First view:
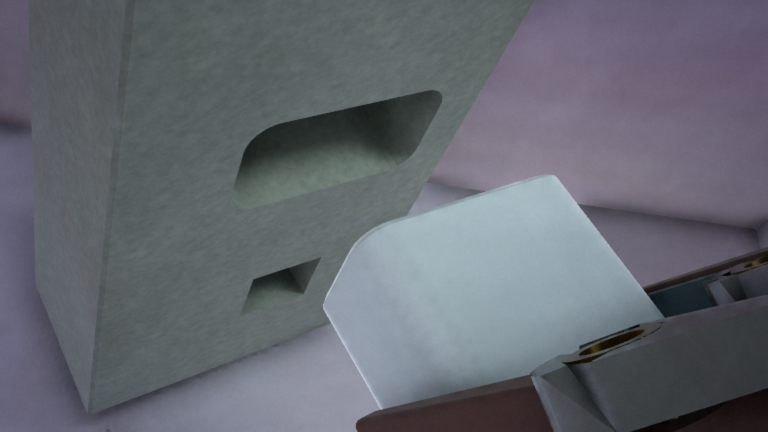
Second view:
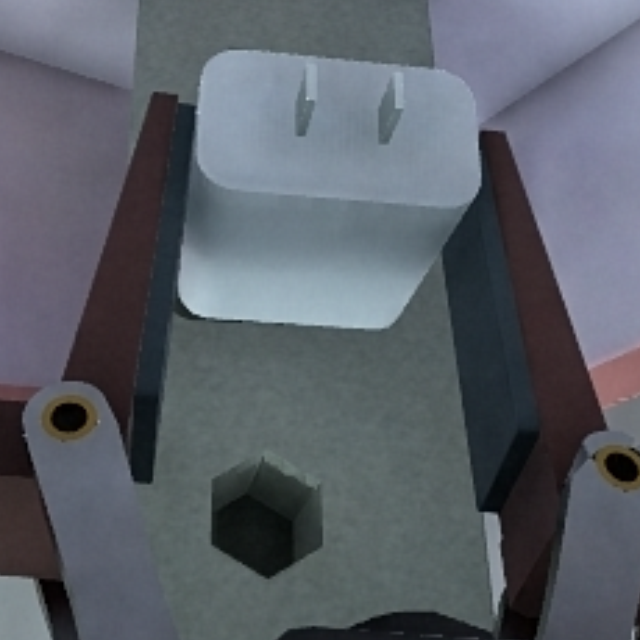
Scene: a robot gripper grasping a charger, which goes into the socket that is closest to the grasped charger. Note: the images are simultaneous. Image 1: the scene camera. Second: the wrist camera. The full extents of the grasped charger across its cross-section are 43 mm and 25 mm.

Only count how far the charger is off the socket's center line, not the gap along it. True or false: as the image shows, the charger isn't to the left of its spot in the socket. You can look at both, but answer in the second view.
True

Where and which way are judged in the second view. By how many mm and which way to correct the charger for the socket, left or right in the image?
4.9 mm left

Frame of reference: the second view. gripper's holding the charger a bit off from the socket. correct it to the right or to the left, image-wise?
to the left

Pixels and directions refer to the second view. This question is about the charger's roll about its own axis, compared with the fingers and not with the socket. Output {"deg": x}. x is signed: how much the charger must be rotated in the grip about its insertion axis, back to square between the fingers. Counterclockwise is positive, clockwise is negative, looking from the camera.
{"deg": -2}

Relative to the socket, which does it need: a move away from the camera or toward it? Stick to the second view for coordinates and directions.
away

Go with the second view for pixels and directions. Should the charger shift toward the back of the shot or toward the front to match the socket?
Toward the back

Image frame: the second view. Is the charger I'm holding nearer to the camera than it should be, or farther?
It's nearer than it should be.

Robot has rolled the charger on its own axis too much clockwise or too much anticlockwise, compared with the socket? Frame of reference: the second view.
clockwise
